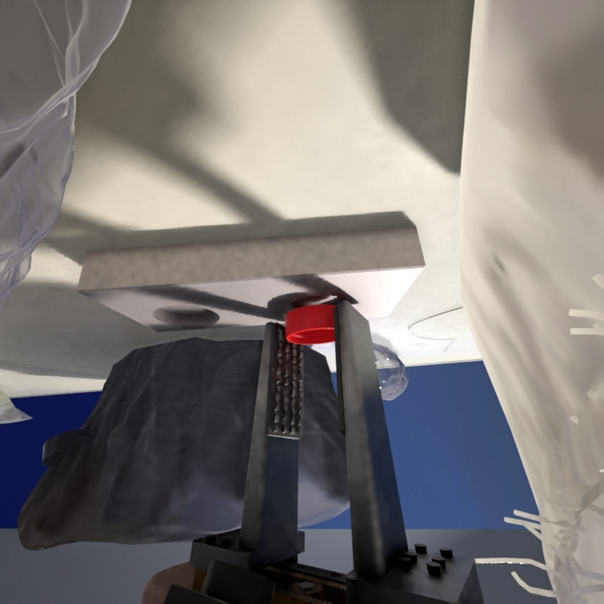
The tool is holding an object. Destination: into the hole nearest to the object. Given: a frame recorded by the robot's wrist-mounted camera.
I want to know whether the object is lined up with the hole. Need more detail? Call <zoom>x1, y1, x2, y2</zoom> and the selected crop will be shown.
<zoom>240, 220, 380, 360</zoom>
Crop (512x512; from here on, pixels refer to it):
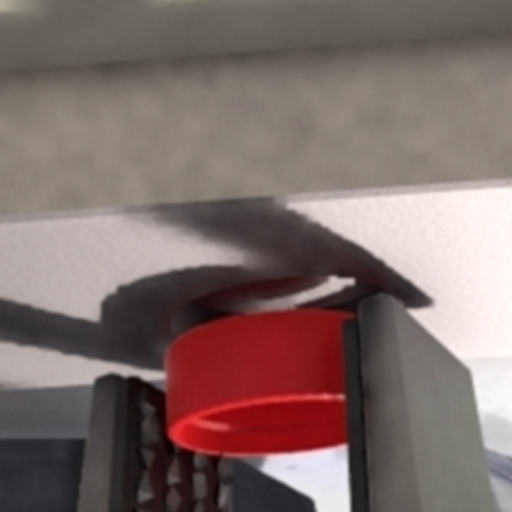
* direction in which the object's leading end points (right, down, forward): [-0.06, -0.93, 0.36]
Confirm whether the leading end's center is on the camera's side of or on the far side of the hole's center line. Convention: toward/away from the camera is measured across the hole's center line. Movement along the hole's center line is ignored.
far side
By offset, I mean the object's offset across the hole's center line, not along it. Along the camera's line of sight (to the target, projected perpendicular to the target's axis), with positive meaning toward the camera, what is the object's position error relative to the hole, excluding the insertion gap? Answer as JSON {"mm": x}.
{"mm": -1.6}
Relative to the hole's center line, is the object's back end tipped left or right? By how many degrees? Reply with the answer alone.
0°
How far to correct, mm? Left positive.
-1.5 mm
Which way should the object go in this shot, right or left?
It should go right.
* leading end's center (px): (277, 346)
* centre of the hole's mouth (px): (286, 321)
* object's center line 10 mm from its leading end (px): (283, 418)
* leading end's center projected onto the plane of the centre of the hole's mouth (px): (275, 326)
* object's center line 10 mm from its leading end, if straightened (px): (283, 418)
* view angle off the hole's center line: 70°
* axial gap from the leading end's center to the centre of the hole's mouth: 2.9 mm
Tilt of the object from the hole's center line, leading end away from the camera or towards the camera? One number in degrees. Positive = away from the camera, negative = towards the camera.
0
